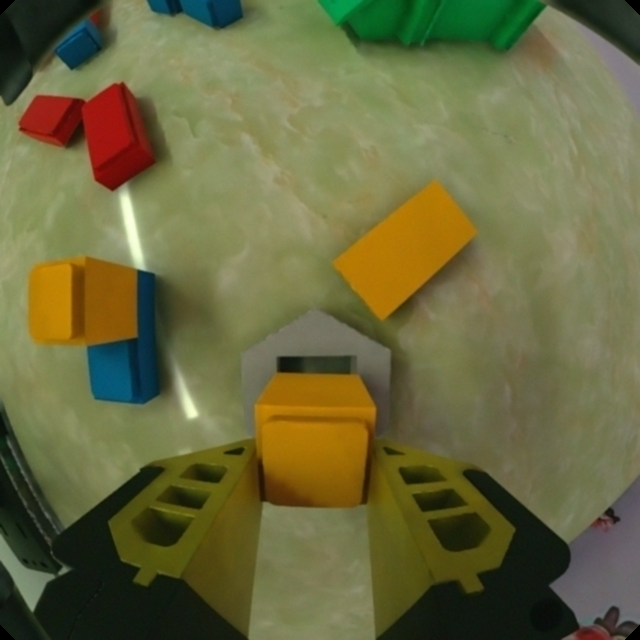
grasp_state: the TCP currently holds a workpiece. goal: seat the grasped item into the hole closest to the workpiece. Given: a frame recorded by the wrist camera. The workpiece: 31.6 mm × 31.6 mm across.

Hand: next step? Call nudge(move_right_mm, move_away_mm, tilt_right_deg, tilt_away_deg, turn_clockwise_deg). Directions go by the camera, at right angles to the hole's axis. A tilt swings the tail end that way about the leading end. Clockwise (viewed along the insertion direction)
nudge(1.4, -4.8, 3, 0, -2)
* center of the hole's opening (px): (317, 395)
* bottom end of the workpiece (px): (316, 413)
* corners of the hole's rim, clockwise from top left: (276, 356), (357, 355), (355, 429), (279, 431)
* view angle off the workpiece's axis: 20.2°
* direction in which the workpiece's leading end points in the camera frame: [0.00, -0.05, 1.00]
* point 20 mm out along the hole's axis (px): (320, 410)
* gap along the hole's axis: 8.3 mm
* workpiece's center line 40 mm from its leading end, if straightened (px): (323, 461)
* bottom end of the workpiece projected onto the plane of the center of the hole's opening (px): (315, 406)
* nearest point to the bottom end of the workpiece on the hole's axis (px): (318, 400)
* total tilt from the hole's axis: 3.5°
